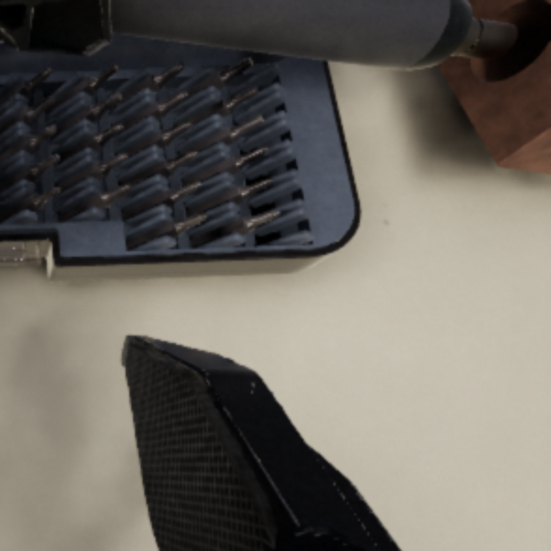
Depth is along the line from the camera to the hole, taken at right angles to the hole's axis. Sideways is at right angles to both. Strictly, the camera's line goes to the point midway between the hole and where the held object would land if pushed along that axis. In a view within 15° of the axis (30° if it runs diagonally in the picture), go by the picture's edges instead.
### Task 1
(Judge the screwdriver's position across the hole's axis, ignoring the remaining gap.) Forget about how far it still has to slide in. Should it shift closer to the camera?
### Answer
No
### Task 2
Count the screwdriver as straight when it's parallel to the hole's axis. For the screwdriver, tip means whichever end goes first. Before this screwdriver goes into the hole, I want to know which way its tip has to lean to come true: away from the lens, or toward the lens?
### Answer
Away from the lens
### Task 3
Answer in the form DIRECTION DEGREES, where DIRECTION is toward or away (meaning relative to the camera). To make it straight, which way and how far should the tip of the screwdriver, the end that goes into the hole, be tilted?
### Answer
away 2
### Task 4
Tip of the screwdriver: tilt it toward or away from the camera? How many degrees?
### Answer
Away, 2°
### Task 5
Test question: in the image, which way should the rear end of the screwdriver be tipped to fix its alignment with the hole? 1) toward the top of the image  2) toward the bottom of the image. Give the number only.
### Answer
1
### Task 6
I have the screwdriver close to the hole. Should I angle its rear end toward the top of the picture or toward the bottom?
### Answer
Top
